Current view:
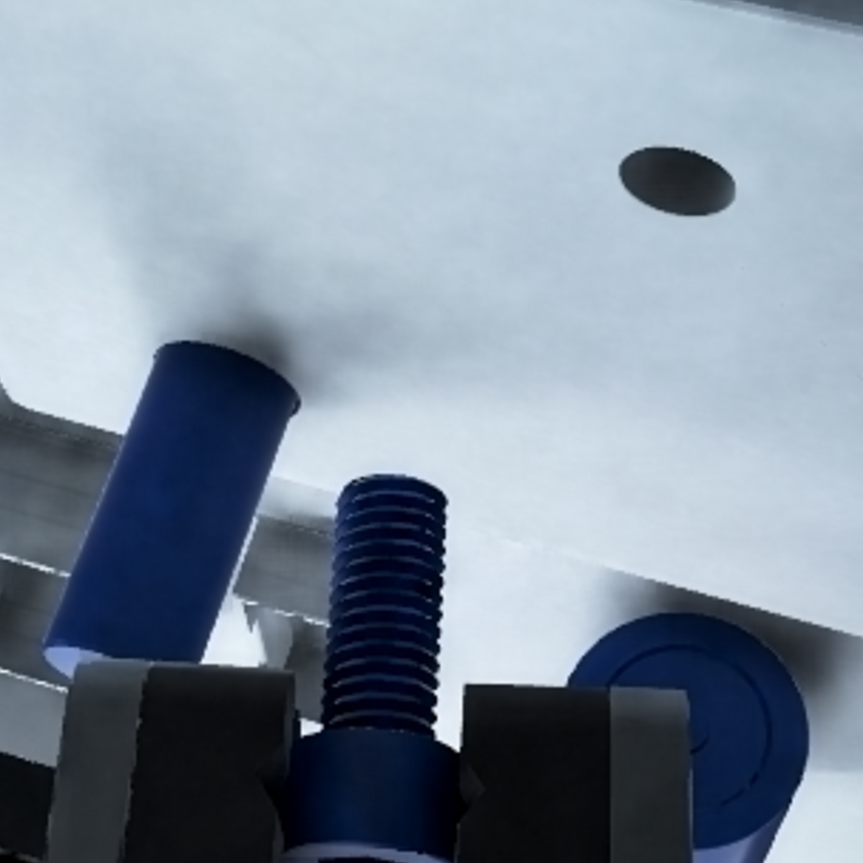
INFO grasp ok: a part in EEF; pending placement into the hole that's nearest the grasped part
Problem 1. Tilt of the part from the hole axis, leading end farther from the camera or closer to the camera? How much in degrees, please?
5 deg farther

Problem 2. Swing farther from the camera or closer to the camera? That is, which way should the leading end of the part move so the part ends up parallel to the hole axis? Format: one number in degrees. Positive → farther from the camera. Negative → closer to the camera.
-5

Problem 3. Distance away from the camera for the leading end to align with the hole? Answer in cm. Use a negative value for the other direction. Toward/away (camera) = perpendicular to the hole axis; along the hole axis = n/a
0.0

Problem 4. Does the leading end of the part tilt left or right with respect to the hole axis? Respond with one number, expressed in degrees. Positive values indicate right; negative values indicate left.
-14

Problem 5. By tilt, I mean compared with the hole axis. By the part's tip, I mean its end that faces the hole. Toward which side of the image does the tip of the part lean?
Left

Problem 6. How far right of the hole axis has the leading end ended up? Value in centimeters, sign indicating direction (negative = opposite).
-1.3

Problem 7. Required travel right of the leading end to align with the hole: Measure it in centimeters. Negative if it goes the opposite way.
+1.3

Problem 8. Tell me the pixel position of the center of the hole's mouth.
(677, 183)

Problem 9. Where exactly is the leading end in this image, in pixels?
(392, 496)

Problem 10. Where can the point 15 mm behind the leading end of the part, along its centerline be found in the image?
(380, 687)

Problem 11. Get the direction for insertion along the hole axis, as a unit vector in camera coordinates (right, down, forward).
[0.32, -0.88, 0.36]

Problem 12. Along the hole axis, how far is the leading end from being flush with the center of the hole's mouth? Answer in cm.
3.2 cm

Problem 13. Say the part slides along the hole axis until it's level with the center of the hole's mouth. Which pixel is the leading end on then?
(512, 137)

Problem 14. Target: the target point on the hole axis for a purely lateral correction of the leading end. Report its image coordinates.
(568, 549)
